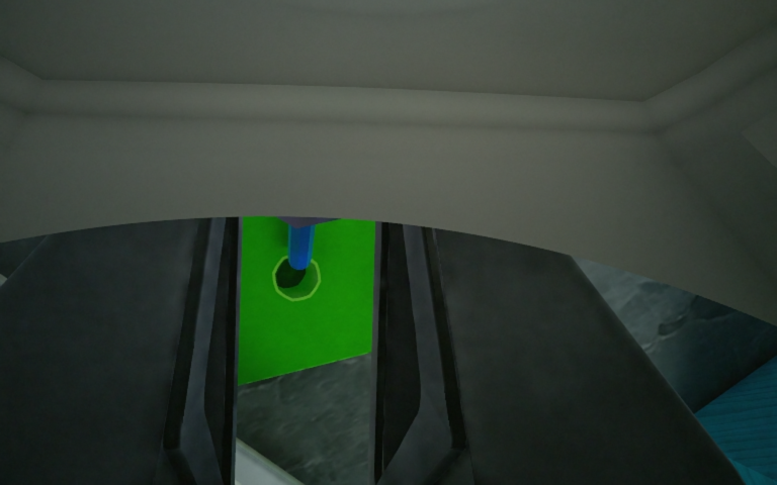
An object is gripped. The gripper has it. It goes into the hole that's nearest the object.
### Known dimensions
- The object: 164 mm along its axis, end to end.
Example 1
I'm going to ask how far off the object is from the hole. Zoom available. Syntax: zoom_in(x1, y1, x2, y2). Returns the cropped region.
zoom_in(200, 170, 350, 320)
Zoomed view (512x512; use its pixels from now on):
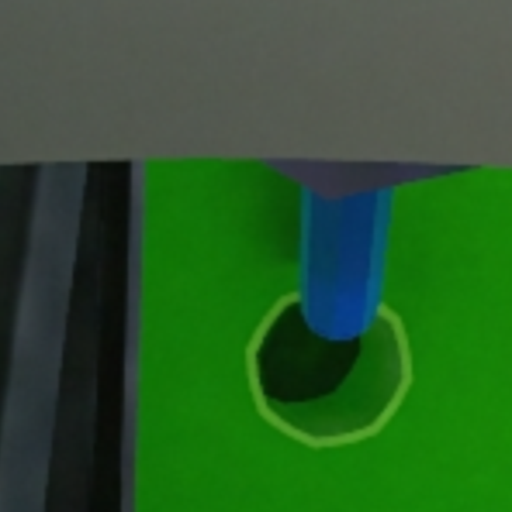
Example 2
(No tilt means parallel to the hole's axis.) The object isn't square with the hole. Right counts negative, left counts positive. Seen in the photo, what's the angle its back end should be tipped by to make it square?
-5°
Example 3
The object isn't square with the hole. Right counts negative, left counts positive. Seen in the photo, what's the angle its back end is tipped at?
5°
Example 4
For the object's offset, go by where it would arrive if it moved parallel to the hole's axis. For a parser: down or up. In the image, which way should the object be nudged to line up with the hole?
down
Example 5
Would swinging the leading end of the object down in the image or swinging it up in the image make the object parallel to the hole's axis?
Up
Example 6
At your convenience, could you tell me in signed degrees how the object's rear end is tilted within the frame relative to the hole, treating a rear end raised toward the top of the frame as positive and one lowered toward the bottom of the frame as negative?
+22°
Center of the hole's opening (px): (329, 365)
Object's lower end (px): (338, 313)
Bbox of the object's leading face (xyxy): [303, 280, 373, 346]
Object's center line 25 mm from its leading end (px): (348, 180)
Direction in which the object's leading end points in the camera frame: [-0.13, 0.33, 0.94]
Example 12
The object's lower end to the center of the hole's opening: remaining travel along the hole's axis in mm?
Unclear from nearly end-on: about 0 to 14 mm. A side view would settle it.
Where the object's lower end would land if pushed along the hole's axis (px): (330, 308)
